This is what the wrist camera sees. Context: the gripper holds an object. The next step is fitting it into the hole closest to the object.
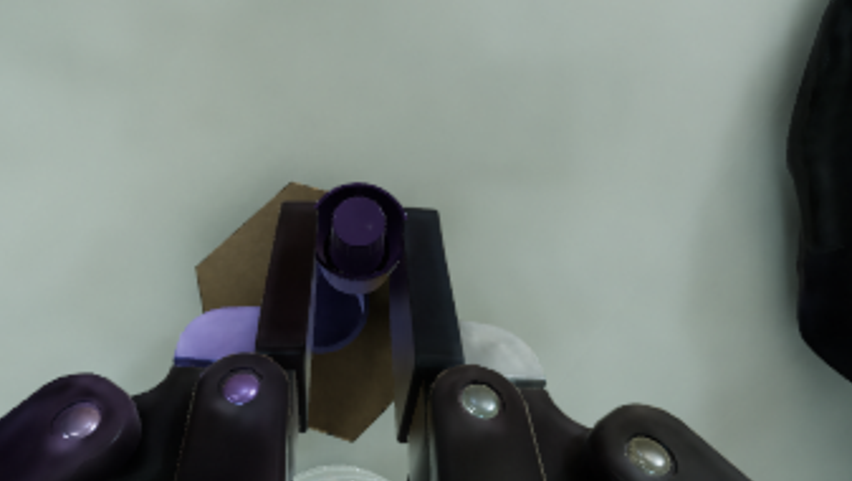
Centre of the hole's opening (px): (320, 303)
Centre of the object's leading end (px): (355, 260)
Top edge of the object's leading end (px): (355, 226)
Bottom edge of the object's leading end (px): (356, 295)
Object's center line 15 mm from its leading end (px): (357, 241)
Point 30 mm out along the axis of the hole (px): (310, 276)
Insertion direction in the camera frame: [0.04, 0.26, 0.97]
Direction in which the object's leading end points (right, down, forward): [0.04, 0.27, 0.96]
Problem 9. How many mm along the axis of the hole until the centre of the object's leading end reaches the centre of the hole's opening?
Hard to tell when looking along the axis: roughly 0 to 7 mm. A look from the side would settle it.
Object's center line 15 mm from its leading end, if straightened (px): (356, 242)
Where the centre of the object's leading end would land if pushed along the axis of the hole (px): (355, 261)
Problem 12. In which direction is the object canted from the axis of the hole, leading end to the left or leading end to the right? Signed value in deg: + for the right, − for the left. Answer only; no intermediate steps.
0
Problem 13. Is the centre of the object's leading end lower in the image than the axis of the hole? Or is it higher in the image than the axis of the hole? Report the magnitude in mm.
9 mm higher
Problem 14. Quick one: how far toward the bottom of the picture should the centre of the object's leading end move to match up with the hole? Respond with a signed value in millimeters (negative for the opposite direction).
9
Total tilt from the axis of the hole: 1°
